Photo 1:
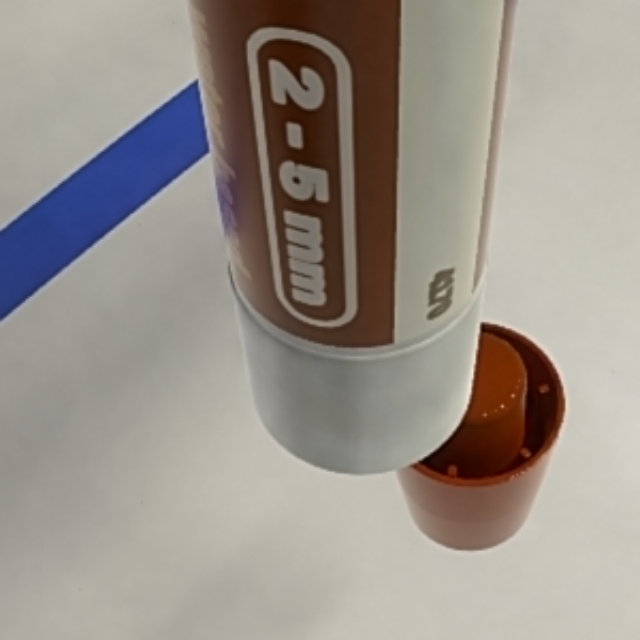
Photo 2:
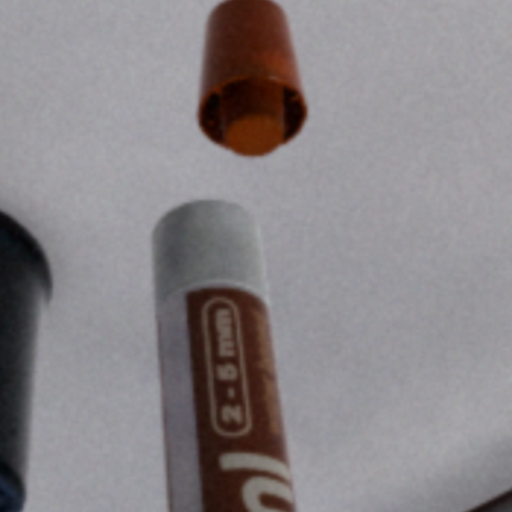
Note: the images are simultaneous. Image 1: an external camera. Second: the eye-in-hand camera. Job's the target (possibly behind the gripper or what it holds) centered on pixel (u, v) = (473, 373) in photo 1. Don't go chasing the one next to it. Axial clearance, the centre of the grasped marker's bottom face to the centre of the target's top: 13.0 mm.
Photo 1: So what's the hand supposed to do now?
Tilt the grasped marker's back end 4 deg to the left and 3 deg toward the viewer, pivoting on its leading end. Shift the grasped marker 10 mm to the right and 7 mm away from the viewer. Then slide it straight on.
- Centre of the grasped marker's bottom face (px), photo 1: (360, 378)
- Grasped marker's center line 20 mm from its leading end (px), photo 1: (357, 213)
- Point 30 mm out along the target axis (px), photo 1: (476, 162)
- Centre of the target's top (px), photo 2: (253, 138)
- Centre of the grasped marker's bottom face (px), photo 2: (205, 236)
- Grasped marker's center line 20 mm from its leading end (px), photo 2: (215, 337)
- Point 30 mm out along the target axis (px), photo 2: (262, 290)
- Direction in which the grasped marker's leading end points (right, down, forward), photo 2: [-0.10, -0.82, 0.56]
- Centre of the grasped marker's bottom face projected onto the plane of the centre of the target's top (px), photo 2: (204, 175)
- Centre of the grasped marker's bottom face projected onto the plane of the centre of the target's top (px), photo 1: (372, 448)

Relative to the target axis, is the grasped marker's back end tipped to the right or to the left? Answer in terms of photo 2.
Right

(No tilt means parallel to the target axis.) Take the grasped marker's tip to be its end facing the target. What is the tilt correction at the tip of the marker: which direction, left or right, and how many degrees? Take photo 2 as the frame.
Right, 3°
